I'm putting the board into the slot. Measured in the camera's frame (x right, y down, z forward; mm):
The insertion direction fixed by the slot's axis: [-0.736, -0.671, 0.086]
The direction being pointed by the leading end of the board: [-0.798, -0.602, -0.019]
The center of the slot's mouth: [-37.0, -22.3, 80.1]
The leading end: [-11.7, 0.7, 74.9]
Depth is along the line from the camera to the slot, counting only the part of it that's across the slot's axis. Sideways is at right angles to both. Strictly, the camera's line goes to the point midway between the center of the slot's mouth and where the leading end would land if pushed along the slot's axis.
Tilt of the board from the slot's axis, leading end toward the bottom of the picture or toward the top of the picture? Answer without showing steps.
Down

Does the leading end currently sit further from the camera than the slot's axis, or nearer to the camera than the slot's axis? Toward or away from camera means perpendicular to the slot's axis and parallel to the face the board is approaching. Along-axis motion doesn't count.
Nearer

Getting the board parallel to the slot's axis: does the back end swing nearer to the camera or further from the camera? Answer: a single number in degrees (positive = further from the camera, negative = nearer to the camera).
-5
